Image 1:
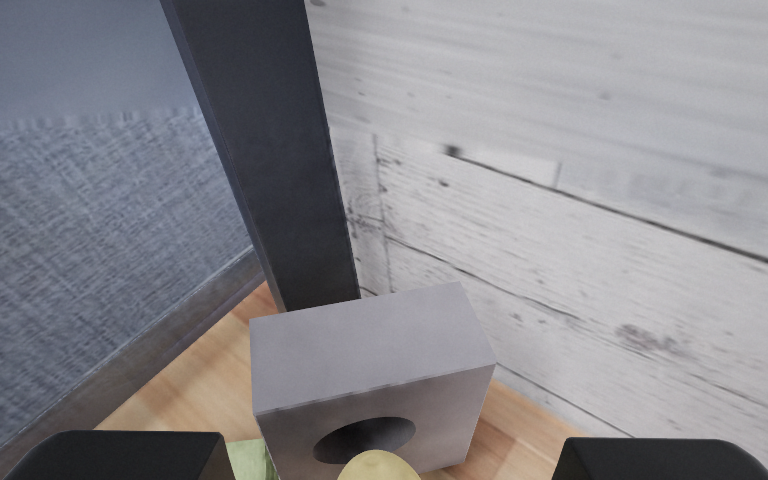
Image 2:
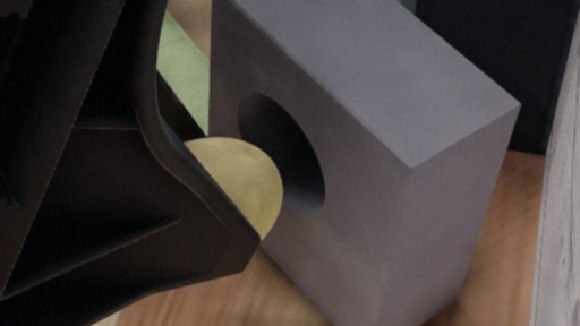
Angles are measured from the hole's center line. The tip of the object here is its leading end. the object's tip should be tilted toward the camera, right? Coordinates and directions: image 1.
yes
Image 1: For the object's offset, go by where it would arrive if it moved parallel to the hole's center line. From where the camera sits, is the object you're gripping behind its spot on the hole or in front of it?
Behind
